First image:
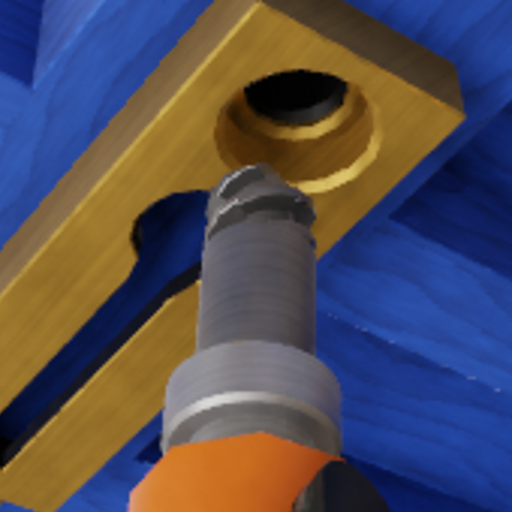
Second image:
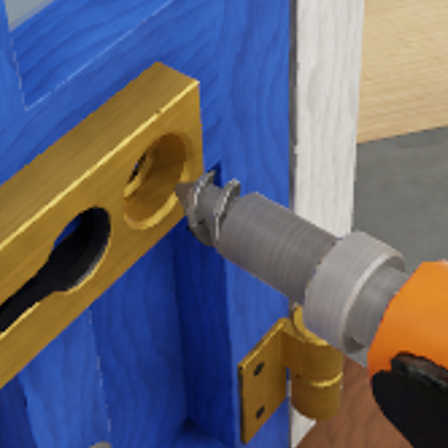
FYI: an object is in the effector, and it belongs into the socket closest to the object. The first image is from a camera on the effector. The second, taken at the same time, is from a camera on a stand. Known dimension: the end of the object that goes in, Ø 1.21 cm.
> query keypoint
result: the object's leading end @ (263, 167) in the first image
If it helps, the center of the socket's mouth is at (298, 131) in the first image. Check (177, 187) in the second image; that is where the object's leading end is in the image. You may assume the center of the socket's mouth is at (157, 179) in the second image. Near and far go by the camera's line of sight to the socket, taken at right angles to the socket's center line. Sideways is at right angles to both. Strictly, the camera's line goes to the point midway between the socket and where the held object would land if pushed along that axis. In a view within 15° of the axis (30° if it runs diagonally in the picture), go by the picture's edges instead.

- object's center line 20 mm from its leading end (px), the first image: (257, 303)

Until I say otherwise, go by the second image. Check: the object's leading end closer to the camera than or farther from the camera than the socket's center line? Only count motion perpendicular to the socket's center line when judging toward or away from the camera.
closer

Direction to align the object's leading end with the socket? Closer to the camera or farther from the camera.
farther
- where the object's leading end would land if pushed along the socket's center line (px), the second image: (148, 170)

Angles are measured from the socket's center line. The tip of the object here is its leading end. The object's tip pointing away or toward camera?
away
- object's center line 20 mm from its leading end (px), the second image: (272, 243)
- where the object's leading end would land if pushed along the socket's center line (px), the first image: (261, 129)
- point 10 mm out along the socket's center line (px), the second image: (201, 205)
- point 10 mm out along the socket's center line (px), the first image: (302, 192)
